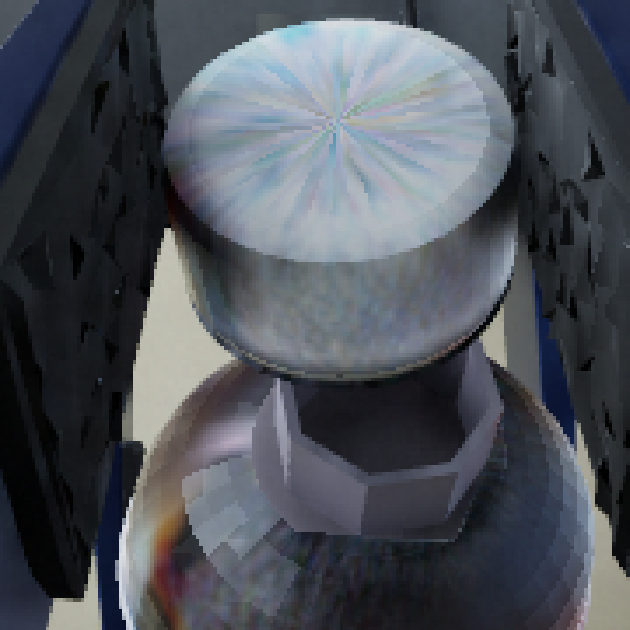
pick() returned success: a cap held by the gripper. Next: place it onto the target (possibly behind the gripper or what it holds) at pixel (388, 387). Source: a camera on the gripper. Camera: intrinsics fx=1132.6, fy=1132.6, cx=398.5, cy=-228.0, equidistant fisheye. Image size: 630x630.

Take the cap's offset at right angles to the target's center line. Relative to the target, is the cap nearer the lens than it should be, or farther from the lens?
Nearer

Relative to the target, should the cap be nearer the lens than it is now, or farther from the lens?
Farther

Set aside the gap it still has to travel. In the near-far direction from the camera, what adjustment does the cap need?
Move it farther from the camera.

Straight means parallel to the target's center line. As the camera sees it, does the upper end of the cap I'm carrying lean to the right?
No

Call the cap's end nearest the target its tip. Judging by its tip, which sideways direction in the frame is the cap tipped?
Right

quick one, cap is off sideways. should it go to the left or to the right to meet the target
to the right

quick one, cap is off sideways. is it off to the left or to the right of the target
to the left
